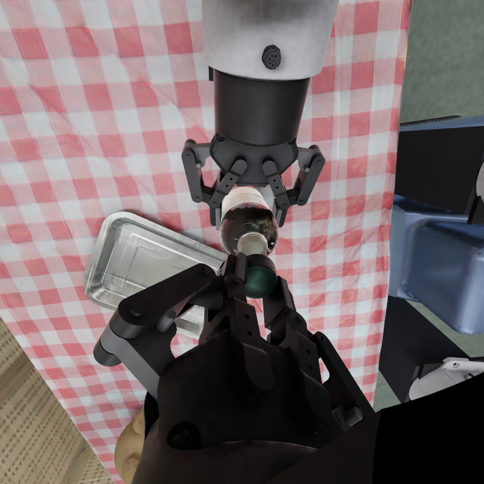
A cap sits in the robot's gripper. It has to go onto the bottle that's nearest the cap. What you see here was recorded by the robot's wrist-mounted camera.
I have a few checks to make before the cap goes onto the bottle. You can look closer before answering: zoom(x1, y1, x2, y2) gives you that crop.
zoom(200, 210, 300, 310)
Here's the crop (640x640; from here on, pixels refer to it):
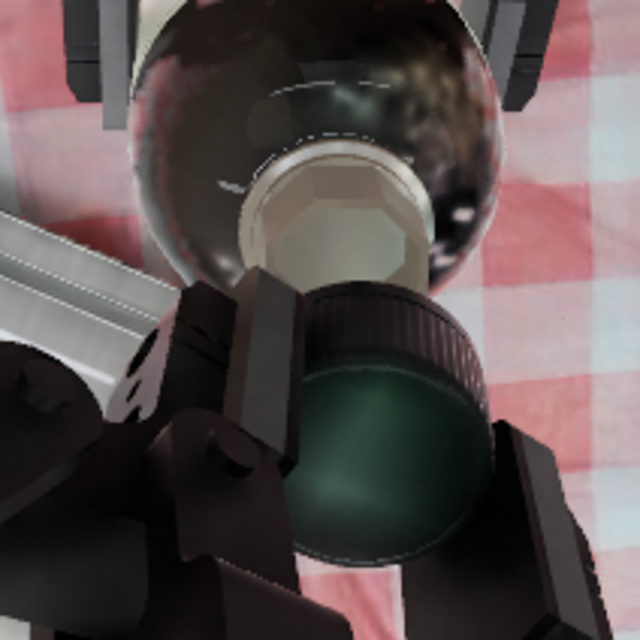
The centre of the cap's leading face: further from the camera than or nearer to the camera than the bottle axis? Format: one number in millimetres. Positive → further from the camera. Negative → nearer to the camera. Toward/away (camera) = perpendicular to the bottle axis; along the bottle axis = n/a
+1.4
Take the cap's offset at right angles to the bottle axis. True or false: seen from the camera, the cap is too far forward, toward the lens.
False
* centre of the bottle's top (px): [347, 276]
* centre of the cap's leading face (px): [361, 388]
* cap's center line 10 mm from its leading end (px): [362, 432]
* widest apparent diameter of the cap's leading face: 244 px
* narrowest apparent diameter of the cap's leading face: 210 px
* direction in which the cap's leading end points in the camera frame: [0.04, -0.41, 0.91]
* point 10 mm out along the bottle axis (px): [354, 308]
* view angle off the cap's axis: 31.0°
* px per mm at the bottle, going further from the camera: 6.5
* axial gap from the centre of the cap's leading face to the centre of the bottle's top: 28.6 mm
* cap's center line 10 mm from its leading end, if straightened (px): [370, 430]
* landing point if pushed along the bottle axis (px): [339, 287]
